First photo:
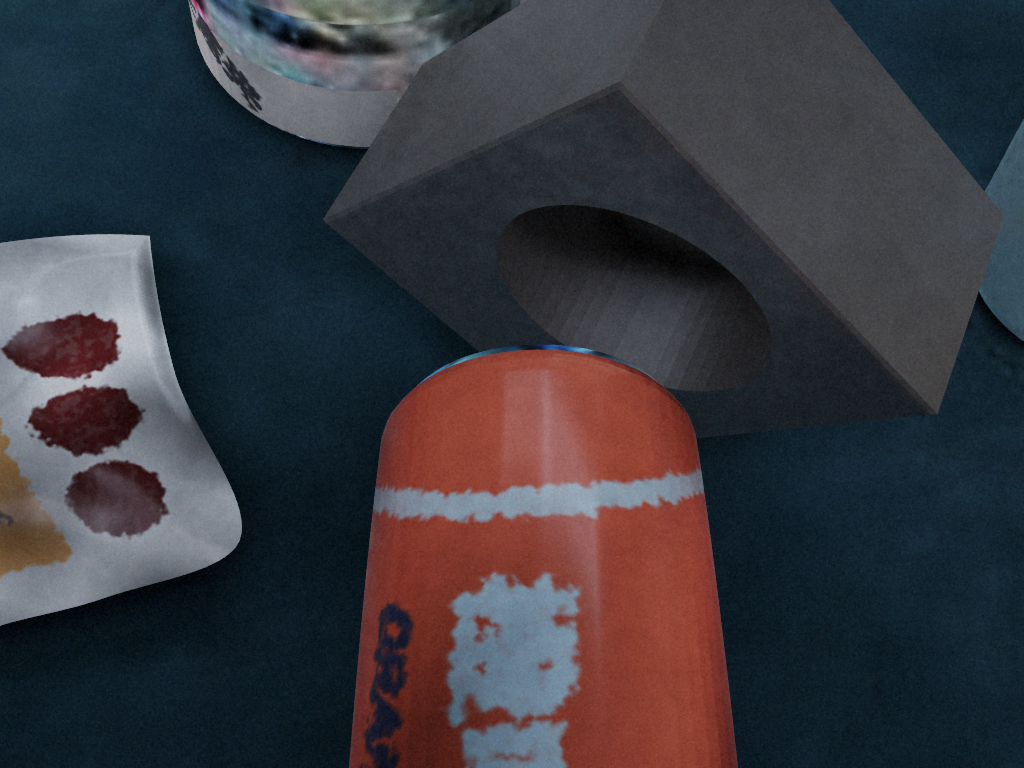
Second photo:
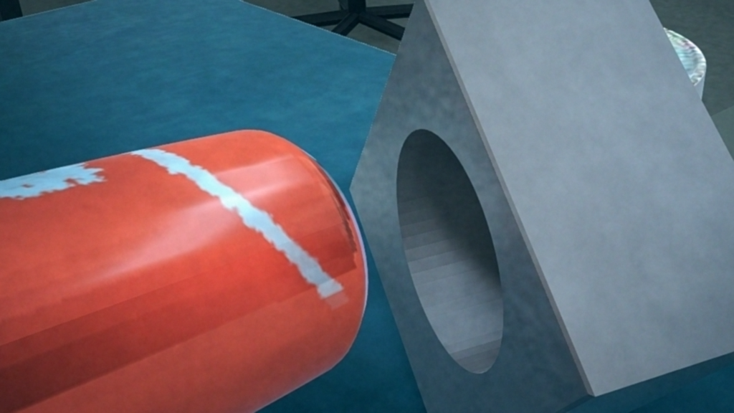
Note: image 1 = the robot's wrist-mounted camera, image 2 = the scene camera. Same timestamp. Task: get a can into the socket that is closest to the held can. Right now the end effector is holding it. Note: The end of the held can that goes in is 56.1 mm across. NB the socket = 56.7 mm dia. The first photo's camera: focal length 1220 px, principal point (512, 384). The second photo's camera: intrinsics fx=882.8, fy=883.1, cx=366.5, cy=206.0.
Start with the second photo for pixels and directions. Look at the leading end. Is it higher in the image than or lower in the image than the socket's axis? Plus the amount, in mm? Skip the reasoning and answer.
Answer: 9 mm higher
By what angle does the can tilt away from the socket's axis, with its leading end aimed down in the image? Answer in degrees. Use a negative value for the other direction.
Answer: -6
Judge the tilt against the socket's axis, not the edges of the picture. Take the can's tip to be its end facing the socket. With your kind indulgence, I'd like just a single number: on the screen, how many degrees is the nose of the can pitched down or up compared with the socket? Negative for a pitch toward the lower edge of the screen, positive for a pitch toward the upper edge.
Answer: +6°
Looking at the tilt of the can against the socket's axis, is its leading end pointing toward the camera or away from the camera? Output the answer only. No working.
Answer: Away
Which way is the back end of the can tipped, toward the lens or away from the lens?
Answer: Toward the lens
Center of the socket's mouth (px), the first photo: (629, 305)
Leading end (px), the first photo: (538, 425)
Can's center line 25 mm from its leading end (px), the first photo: (539, 553)
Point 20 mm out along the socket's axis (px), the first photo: (588, 389)
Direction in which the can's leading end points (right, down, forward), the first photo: [0.00, -0.82, 0.57]
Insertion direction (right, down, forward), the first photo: [0.42, -0.81, 0.41]
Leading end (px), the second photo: (290, 248)
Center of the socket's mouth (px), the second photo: (443, 251)
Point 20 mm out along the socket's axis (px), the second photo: (361, 272)
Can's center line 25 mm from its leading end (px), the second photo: (193, 283)
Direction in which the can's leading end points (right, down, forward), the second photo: [0.71, -0.25, 0.66]
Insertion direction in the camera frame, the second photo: [0.93, -0.22, 0.28]
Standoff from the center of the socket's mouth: 34 mm
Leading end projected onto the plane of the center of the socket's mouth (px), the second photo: (435, 212)
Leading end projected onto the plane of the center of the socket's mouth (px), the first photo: (613, 274)
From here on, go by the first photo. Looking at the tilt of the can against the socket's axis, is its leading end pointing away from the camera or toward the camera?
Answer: Away
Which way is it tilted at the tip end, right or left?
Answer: left
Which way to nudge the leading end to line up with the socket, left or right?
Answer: Right
